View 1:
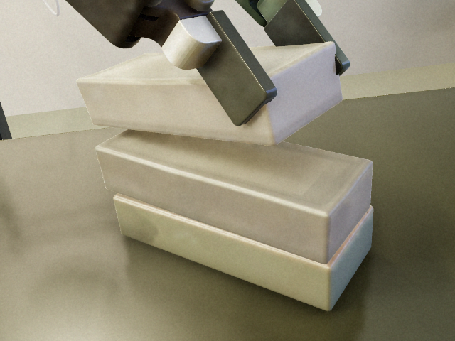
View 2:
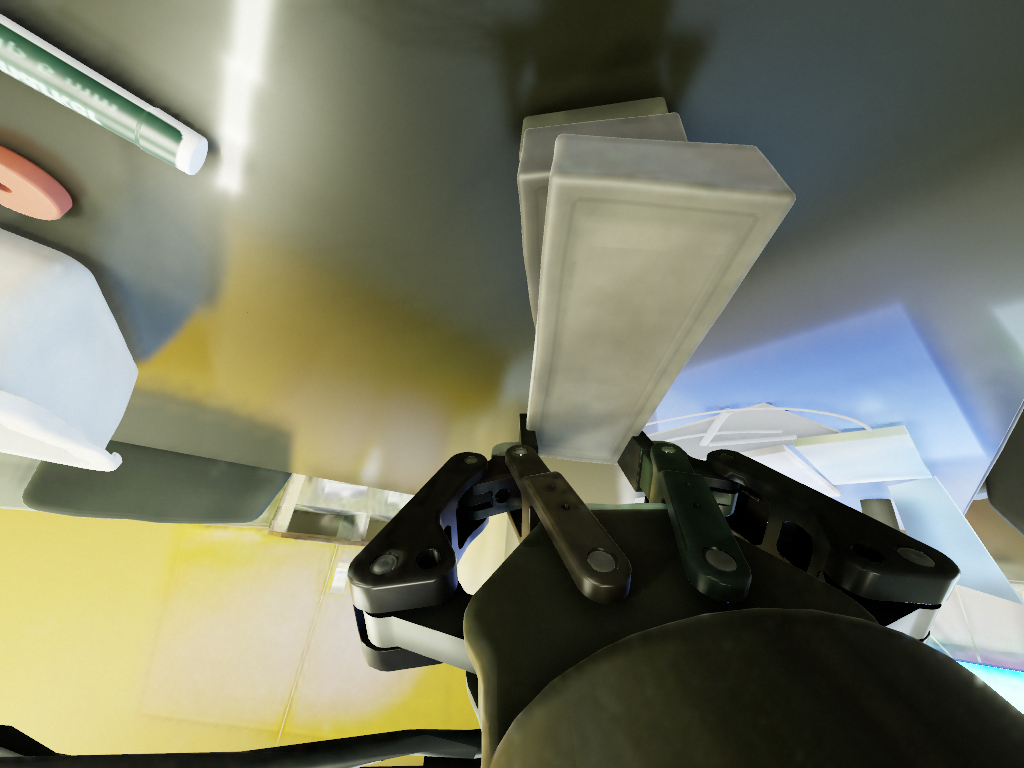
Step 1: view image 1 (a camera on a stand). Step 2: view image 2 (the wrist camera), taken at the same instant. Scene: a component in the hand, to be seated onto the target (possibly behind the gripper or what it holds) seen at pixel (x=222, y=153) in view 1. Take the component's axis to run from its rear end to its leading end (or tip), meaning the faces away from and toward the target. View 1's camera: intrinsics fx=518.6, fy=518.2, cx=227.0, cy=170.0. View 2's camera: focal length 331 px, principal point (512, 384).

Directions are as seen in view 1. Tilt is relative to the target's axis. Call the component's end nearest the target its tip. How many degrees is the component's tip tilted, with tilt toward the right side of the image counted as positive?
8.2°

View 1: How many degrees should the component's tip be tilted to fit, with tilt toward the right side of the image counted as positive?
-8.2°

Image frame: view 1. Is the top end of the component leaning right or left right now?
Left

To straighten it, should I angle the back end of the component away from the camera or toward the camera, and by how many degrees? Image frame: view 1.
Toward the camera, 6.3 degrees

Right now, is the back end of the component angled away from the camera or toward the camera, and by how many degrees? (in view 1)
Away from the camera, 6.3 degrees

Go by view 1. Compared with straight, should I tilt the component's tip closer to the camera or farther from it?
Farther from the camera.

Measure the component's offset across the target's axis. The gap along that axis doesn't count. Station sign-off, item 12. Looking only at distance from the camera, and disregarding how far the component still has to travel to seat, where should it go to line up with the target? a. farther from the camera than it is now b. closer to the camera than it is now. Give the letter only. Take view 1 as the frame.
b

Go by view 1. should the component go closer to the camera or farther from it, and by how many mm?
closer to the camera, 9.9 mm

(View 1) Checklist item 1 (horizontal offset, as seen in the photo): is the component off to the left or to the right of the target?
Left

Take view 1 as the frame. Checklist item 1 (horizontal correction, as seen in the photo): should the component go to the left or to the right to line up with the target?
Right

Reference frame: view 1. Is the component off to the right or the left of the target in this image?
The left
